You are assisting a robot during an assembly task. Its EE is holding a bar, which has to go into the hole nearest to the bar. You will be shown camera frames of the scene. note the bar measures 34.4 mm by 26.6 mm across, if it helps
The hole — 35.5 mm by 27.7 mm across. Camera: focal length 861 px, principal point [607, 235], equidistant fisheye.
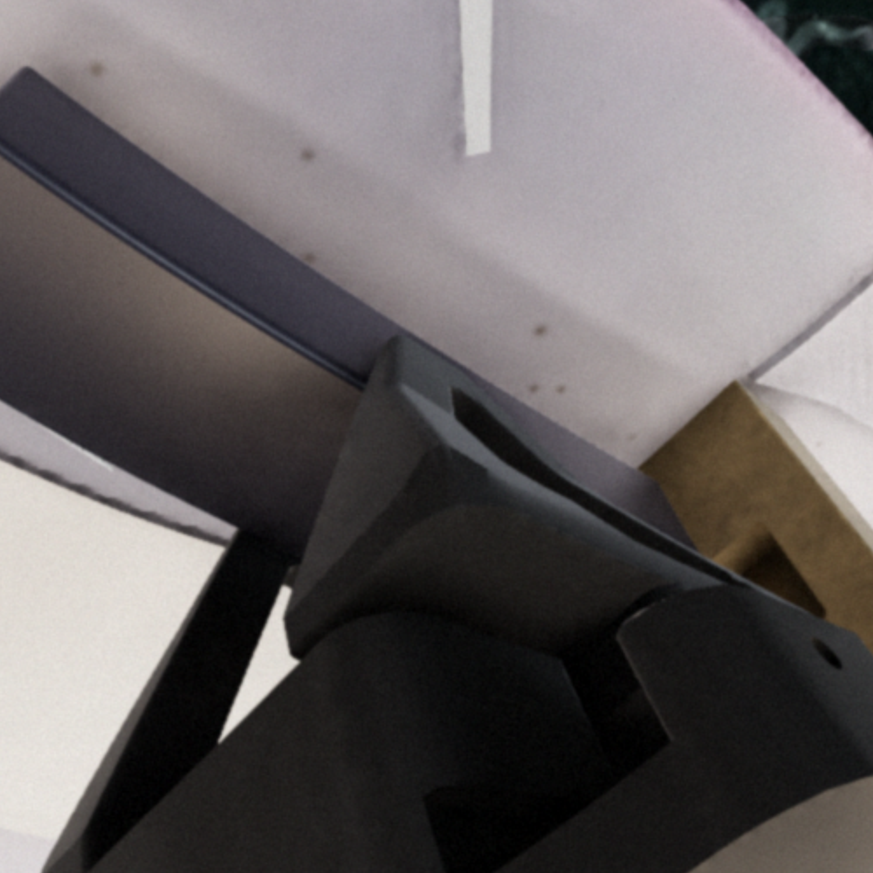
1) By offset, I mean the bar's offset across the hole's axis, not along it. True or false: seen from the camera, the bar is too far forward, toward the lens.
False
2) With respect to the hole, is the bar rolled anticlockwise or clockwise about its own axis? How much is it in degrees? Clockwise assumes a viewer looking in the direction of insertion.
Anticlockwise, 1 degree
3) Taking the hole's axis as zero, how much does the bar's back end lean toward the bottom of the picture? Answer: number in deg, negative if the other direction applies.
-1
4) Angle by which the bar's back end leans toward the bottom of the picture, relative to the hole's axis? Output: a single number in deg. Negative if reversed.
-1
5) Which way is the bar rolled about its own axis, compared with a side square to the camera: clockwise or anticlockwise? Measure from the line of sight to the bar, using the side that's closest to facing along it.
Clockwise
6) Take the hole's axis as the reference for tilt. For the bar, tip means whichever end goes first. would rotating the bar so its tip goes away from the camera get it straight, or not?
yes
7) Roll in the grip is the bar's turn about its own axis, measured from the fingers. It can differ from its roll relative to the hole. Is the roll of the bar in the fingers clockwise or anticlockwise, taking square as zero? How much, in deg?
Clockwise, 2 degrees
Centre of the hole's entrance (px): [728, 618]
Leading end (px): [625, 574]
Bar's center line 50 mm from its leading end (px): [441, 487]
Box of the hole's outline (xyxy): [639, 518, 829, 719]
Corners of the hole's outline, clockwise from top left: [639, 619], [760, 518], [829, 614], [694, 719]
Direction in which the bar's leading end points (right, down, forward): [0.65, 0.54, 0.53]
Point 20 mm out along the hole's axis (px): [678, 599]
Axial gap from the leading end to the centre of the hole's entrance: 13.4 mm
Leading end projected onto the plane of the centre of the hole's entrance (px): [660, 588]
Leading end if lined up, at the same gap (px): [695, 606]
